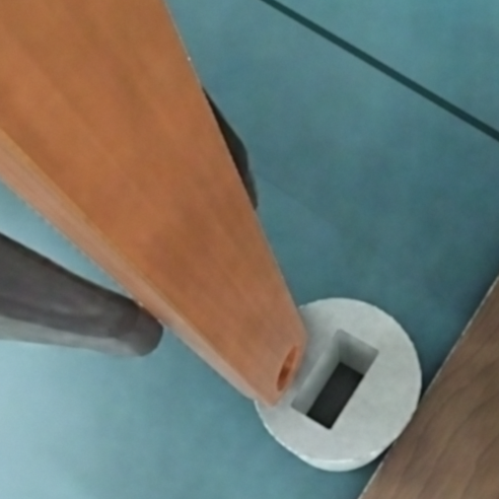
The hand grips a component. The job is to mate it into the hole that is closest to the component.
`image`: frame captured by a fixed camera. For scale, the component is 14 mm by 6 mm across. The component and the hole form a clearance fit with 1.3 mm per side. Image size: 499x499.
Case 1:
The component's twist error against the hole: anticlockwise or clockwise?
The twist error is anticlockwise.

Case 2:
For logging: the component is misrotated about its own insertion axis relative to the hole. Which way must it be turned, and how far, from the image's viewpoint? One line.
clockwise 7 degrees

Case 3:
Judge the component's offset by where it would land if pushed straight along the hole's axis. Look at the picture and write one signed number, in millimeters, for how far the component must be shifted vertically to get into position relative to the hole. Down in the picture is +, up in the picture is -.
+1.8 mm

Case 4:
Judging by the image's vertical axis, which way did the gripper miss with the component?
Up

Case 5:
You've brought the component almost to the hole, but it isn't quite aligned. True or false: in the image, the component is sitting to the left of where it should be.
True

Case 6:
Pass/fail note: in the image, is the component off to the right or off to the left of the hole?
Off to the left

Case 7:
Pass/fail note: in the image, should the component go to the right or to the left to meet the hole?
To the right

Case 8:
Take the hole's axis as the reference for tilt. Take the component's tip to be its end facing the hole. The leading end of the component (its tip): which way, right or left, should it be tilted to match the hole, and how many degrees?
Left, 4°

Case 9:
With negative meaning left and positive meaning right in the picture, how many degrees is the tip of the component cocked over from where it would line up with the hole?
4°

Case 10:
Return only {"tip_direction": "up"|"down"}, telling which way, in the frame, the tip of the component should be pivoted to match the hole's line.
{"tip_direction": "up"}

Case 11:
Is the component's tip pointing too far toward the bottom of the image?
Yes

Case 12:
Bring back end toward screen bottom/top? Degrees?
Toward screen bottom, 3°

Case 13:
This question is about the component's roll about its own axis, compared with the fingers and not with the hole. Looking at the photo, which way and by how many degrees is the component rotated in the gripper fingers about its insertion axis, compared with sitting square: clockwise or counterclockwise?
counterclockwise, 7°
